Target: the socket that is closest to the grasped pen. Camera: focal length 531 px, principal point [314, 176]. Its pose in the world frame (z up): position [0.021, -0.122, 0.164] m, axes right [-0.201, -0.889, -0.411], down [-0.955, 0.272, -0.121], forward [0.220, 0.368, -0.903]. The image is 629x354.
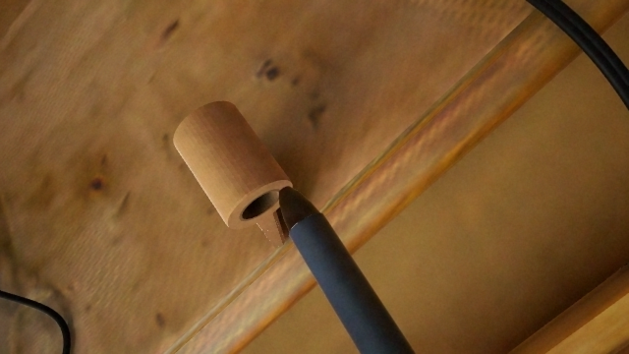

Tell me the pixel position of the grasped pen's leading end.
[283, 189]

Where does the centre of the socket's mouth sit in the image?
[260, 205]

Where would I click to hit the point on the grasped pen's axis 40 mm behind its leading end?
[365, 318]

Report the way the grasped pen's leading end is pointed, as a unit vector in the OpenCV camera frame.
[-0.49, -0.71, 0.51]

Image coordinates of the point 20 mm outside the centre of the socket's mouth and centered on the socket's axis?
[301, 264]

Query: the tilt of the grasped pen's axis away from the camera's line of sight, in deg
58.9 degrees

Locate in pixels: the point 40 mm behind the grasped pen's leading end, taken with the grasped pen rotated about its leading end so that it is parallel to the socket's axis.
[376, 316]

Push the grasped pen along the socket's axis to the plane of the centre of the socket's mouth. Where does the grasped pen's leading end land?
[279, 182]

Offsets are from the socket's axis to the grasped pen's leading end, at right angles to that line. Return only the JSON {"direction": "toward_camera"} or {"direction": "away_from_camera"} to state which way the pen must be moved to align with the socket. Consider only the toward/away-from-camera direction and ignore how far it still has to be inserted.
{"direction": "away_from_camera"}

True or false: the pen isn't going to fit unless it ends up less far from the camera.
False

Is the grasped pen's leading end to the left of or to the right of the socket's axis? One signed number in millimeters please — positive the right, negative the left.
7

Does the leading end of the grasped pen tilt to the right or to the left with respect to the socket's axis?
Right

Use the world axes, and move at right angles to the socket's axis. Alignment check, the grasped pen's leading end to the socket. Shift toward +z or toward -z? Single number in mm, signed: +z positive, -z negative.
-3

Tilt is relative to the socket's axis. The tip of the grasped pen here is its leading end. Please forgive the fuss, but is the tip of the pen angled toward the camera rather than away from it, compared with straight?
No

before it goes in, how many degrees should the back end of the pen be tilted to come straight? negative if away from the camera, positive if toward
-9.1°

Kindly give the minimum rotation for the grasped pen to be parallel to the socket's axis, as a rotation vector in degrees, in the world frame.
[4, -9, 0]

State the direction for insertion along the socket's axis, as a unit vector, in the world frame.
[0.90, 0.44, 0.00]

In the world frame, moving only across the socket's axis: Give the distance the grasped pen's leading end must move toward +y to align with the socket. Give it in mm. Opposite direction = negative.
8
